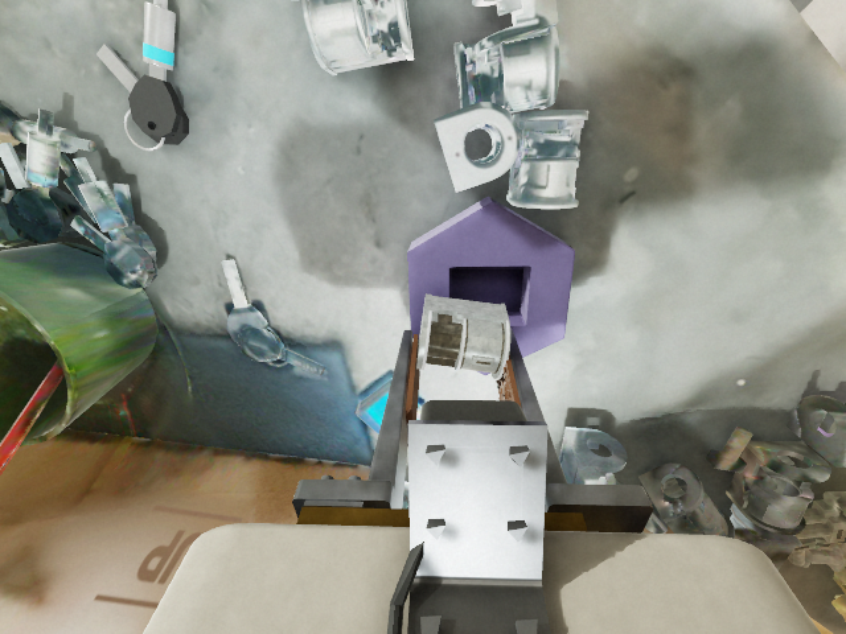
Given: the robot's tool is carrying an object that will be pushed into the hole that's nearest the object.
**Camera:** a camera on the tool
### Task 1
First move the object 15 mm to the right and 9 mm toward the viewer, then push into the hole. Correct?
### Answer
No. Swing the object's tail end 9° toward the viewer, pivoting on its leading end. Roll it 9° anticlockwise, as seen from its tail end. Then make that move, and guide it straight in.

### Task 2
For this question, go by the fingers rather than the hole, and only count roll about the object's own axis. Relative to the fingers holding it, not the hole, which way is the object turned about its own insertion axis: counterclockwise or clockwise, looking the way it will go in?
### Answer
Clockwise

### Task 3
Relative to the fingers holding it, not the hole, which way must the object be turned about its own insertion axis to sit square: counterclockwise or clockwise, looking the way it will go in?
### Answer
Counterclockwise

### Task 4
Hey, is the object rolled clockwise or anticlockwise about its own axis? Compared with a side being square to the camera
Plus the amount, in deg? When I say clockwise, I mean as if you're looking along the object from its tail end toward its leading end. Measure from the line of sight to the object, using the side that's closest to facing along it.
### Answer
13° clockwise

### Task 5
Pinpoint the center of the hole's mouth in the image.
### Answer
x=488, y=296

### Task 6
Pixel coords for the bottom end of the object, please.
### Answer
x=460, y=324

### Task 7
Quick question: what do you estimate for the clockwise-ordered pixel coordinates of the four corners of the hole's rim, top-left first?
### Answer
x=448, y=266, x=531, y=266, x=526, y=325, x=448, y=325

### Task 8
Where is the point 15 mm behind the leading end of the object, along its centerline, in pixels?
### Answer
x=461, y=342

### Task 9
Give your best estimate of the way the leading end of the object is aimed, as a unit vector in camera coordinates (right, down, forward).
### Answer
[0.05, -0.53, 0.85]

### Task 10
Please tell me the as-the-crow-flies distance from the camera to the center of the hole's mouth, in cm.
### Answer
19.1 cm

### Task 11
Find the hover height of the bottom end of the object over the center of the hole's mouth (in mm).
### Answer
6

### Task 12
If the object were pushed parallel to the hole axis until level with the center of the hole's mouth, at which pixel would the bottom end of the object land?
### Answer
x=459, y=319
